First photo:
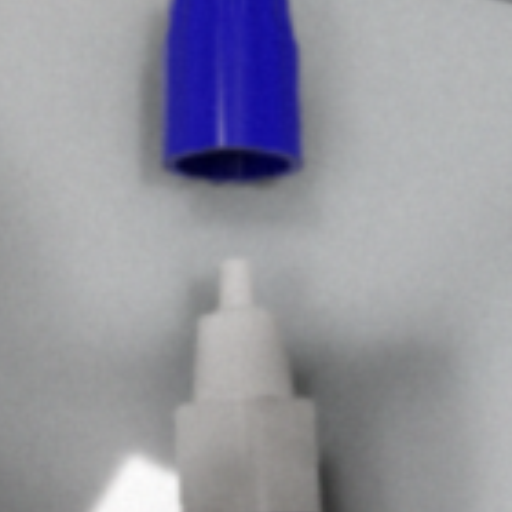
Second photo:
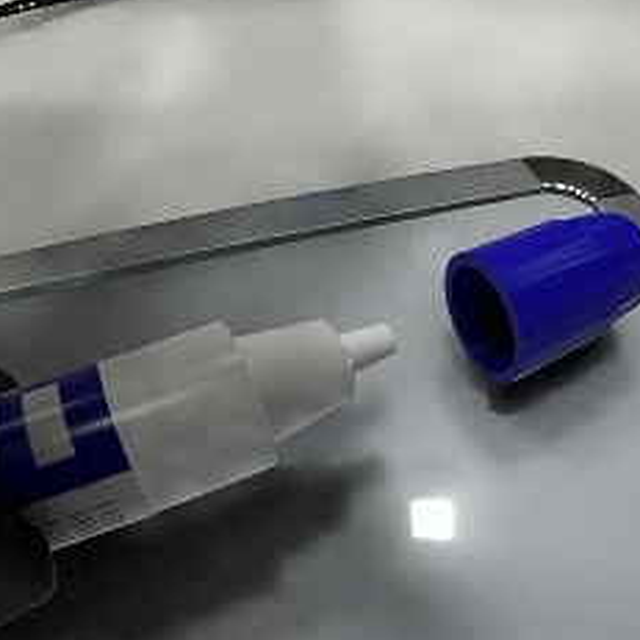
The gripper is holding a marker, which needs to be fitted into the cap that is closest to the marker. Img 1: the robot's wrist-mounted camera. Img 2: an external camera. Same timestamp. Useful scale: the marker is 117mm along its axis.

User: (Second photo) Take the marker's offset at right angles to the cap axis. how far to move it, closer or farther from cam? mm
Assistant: farther, 2 mm

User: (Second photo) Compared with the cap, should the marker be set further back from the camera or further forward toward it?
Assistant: Further back

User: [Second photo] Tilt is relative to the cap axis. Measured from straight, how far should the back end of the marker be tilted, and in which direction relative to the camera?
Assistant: 4.0°, away from the camera

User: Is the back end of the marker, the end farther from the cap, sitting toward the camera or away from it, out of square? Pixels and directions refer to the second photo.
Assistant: Toward the camera

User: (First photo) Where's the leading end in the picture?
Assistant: (234, 262)

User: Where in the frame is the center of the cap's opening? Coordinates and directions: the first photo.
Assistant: (232, 164)

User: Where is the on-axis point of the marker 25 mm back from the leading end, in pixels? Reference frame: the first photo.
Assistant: (246, 458)

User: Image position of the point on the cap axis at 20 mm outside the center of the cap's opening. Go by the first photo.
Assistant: (234, 315)

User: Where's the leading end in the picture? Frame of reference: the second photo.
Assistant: (387, 338)

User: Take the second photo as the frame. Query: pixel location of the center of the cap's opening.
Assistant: (480, 319)

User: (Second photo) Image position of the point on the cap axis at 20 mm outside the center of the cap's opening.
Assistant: (343, 375)

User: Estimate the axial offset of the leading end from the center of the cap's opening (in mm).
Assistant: 14 mm

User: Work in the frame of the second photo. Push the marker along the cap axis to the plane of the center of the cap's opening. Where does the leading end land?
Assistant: (481, 300)

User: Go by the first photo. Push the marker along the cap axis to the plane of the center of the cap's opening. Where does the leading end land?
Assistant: (233, 158)

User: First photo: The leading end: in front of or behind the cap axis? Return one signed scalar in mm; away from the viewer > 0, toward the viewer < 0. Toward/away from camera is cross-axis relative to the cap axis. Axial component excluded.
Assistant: -3

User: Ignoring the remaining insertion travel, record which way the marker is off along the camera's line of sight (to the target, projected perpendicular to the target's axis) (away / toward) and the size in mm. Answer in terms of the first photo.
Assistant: Toward, 3 mm
